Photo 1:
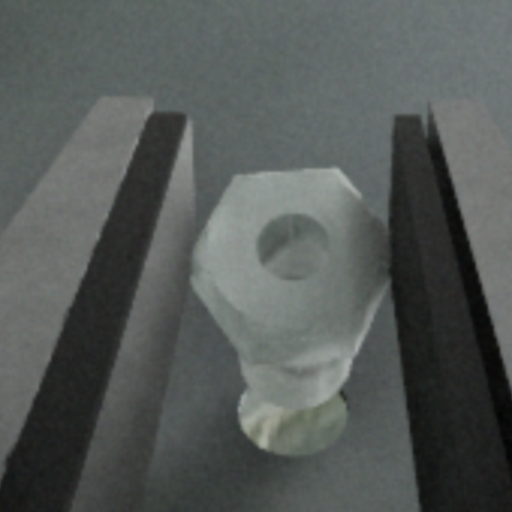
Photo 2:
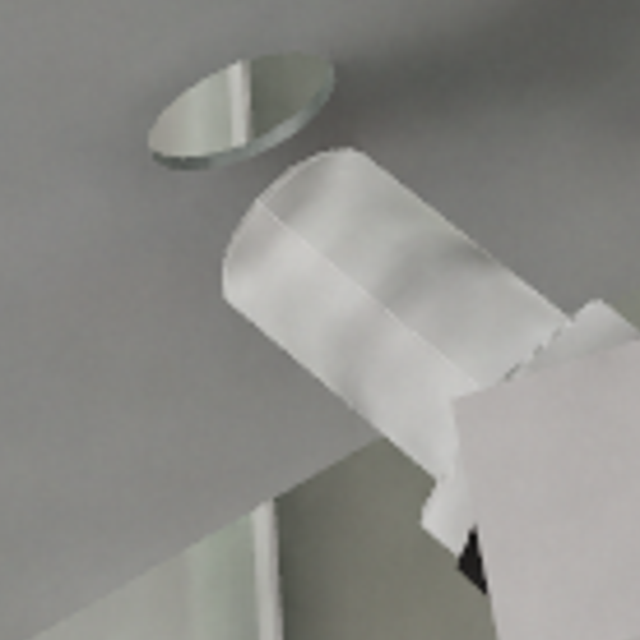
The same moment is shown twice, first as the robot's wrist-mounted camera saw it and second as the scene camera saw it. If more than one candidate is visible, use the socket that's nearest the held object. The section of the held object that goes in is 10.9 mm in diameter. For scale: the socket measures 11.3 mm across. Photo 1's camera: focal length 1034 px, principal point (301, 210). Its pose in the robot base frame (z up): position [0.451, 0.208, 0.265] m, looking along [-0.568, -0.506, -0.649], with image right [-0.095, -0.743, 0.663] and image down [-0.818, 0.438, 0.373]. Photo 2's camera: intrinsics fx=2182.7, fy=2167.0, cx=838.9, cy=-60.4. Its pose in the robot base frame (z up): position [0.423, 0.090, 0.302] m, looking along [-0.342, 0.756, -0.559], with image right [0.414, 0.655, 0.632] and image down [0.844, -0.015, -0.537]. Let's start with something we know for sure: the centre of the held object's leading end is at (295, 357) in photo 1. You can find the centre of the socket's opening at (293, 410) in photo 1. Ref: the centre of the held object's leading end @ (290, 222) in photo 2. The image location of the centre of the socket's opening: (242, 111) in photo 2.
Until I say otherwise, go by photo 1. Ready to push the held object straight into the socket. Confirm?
No. Swing the held object's rear end 21° away from the viewer, pivoting on its leading end. Then slide it straight in.
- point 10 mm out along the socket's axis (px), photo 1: (292, 345)
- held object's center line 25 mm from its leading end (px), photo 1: (293, 246)
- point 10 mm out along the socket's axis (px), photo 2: (310, 250)
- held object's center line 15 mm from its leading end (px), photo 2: (480, 379)
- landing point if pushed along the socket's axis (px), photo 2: (236, 111)
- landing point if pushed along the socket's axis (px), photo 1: (296, 408)
